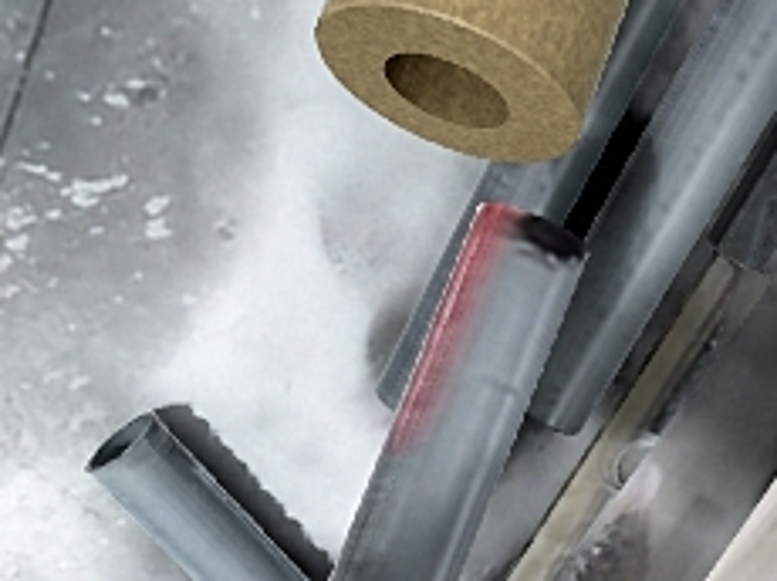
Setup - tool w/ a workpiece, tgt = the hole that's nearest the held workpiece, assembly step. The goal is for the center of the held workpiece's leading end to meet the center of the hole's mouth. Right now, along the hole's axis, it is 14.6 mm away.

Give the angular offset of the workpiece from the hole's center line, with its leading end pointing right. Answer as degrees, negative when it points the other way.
1
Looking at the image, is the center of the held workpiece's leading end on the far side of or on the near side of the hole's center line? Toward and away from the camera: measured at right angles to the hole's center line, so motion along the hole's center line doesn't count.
far side
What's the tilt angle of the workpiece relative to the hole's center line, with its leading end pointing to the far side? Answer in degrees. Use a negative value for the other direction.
-5
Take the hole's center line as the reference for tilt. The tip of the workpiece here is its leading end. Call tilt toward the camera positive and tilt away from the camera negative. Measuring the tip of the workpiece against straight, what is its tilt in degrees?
+5°
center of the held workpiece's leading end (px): (533, 230)
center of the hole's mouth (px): (446, 92)
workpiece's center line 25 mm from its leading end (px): (482, 358)
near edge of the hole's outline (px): (452, 62)
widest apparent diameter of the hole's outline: 135 px
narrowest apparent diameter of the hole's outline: 57 px
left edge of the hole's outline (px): (383, 67)
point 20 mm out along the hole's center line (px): (406, 198)
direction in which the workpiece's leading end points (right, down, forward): [0.37, -0.93, 0.00]
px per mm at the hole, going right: 5.8
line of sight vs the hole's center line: 66°
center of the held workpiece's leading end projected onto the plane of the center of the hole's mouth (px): (560, 157)
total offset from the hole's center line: 23.9 mm
